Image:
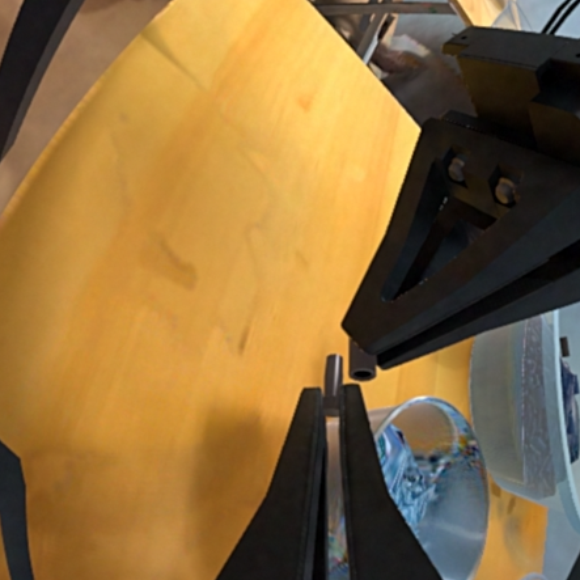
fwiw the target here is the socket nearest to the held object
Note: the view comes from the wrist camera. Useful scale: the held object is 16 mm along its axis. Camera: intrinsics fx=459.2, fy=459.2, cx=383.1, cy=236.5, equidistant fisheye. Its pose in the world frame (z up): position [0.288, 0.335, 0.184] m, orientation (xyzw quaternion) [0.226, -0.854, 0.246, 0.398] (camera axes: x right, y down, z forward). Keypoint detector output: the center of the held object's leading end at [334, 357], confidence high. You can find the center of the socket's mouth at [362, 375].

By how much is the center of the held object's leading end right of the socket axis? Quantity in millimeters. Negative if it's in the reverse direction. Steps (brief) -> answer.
Leading end at [334, 357], socket at [362, 375]
Gap along the axis ≈ 3.2 mm
Pushed straight in, it lands at [335, 347]
Its miss has a component of 28.1 px left
Scale that way ≈ 3.51 px/mm
Offset = 28.1 / 3.51 = 8.0 mm
Answer: -8.0
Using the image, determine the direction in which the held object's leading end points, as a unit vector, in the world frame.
[0.05, -0.98, -0.21]
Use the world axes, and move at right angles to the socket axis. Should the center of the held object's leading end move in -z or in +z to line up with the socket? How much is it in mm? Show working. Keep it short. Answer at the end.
Move right ≈ 8.0 mm, along [-0.64, -0.19, 0.74]
Move away from the camera ≈ 15.0 mm, along [-0.77, 0.16, -0.62]
z: 8.0 × 0.74 + 15.0 × -0.62 = -3.4 mm
Answer: 3.4 mm -z
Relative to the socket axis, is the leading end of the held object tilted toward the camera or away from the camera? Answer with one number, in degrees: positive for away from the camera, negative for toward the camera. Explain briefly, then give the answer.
Leading end at [334, 357]
10 mm back along its center line: [332, 391]
If it were straight, that would be at [332, 390]
The difference has a component of 1.2 px away from the camera
At about 1.74 px/mm, that's 1.2 / 1.74 = 0.7 mm
Its tail end leans asin(0.7 / 10) = 4° that way, so its leading end points toward the camera
Answer: -4
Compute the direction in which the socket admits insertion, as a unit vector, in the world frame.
[0.00, -0.97, -0.25]
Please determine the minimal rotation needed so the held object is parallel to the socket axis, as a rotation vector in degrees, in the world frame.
[3, 1, -3]
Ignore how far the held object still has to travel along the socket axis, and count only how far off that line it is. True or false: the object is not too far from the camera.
True
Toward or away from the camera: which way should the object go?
Away from the camera
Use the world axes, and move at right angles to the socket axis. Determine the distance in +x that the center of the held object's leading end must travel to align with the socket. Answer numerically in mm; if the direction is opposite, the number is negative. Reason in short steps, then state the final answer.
Move right ≈ 8.0 mm, along [-0.64, -0.19, 0.74]
Move away from the camera ≈ 15.0 mm, along [-0.77, 0.16, -0.62]
x: 8.0 × -0.64 + 15.0 × -0.77 = -16.7 mm
Answer: -16.7
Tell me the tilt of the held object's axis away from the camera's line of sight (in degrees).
63
